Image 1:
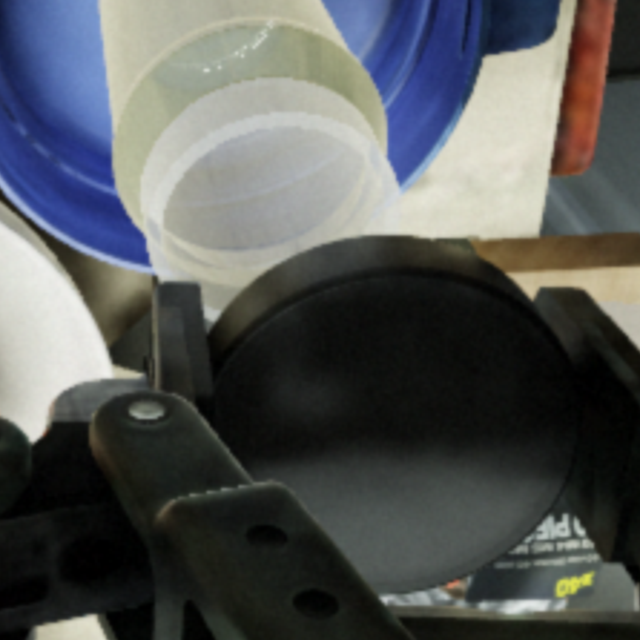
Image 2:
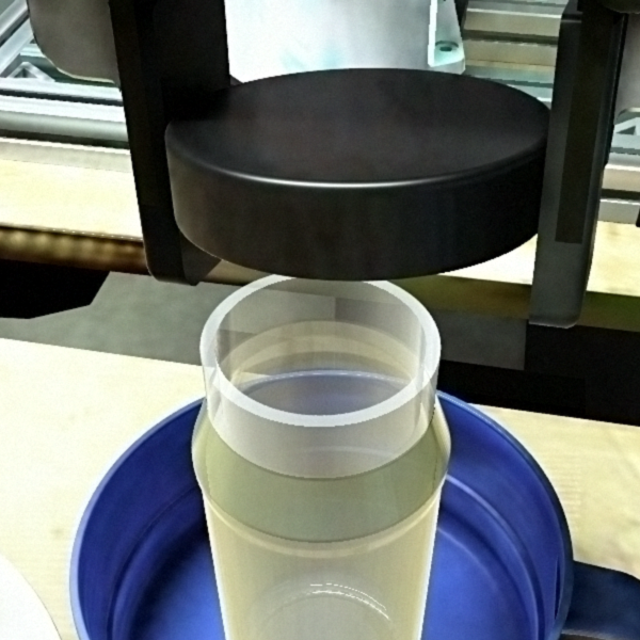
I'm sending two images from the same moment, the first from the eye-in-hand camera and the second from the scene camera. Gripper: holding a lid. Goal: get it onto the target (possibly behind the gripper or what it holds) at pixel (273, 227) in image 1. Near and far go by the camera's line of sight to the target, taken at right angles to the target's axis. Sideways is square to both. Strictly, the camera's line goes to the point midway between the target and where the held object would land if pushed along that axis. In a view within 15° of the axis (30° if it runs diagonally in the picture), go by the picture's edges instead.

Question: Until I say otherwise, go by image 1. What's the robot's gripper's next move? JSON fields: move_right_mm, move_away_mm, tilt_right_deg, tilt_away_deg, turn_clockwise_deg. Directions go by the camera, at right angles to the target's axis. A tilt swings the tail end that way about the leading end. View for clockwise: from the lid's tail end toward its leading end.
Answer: {"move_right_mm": -5.0, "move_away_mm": -10.2, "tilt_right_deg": 1, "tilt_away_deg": 11, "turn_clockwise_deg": 0}
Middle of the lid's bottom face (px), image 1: (371, 401)
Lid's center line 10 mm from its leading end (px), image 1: (384, 440)
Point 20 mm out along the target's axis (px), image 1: (297, 301)
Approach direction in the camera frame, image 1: [-0.04, -0.57, 0.82]
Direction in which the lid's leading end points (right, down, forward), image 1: [0.05, -0.41, 0.91]
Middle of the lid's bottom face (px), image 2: (361, 200)
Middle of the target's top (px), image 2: (320, 340)
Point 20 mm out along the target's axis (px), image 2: (319, 240)
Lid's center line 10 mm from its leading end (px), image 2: (360, 125)
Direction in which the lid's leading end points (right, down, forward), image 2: [0.02, 0.83, 0.56]
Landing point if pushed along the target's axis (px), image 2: (356, 379)
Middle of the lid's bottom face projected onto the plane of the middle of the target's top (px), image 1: (320, 266)
